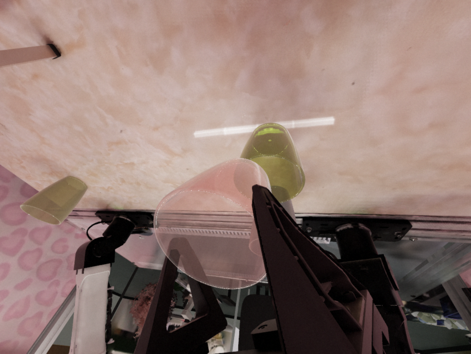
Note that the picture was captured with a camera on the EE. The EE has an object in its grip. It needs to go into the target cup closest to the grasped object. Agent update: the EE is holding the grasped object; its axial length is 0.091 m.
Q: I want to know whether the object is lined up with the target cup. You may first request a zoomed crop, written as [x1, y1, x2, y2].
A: [110, 70, 360, 320]
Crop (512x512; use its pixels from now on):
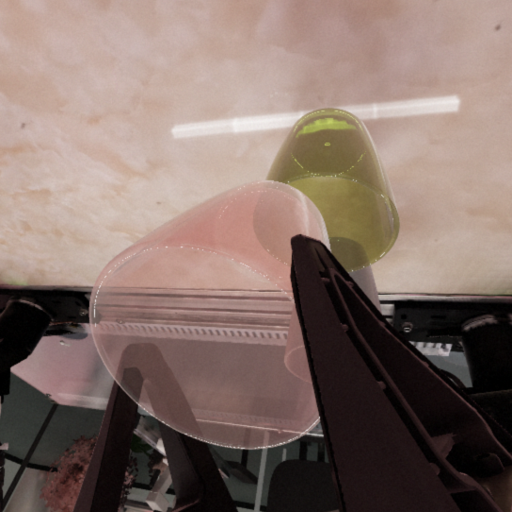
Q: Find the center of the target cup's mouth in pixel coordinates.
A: (323, 231)
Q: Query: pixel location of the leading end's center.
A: (269, 233)
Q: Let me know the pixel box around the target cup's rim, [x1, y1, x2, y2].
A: [258, 178, 394, 272]
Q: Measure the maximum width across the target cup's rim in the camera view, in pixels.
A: 137 px
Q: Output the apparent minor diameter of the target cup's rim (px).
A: 94 px
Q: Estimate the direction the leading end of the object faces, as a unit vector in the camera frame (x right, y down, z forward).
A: [0.27, -0.40, 0.88]
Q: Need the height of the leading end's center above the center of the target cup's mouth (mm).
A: 16.2 mm
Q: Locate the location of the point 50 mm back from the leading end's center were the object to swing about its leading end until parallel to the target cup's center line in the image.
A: (253, 316)
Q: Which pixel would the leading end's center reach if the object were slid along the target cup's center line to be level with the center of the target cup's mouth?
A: (273, 213)
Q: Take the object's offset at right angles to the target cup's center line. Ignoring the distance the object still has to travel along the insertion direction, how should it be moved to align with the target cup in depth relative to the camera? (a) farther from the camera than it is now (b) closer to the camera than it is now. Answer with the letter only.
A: a
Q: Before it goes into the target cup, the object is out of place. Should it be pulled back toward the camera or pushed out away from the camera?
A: Pushed out
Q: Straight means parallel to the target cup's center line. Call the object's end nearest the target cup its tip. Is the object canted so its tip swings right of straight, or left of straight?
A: Right
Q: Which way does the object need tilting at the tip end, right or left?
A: Left
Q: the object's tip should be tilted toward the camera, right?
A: yes
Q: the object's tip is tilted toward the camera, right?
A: no
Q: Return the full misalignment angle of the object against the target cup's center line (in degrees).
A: 21 degrees
